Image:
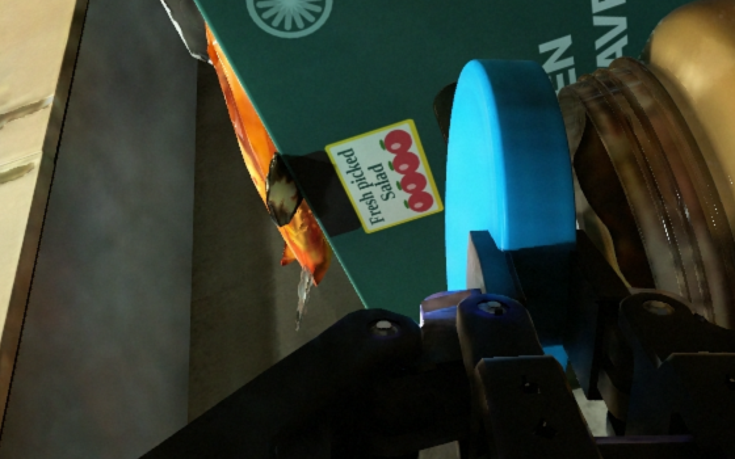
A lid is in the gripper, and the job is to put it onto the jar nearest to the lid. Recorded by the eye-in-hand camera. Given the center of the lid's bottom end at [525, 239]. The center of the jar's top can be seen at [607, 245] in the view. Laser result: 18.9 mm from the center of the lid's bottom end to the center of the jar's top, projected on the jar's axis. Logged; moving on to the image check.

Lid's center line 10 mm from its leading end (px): [488, 240]
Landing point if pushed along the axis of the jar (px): [594, 219]
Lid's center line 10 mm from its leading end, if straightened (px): [489, 250]
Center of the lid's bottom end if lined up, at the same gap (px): [535, 267]
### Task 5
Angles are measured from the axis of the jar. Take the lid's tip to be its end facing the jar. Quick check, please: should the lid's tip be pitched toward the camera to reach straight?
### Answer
Yes
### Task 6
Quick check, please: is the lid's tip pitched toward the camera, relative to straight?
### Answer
No
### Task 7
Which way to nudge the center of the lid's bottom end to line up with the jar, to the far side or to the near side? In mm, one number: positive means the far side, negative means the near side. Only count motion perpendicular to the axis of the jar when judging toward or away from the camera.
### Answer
-8
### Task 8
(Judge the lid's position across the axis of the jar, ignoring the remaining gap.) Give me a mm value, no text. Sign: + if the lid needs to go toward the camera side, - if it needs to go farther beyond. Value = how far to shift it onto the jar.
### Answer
8
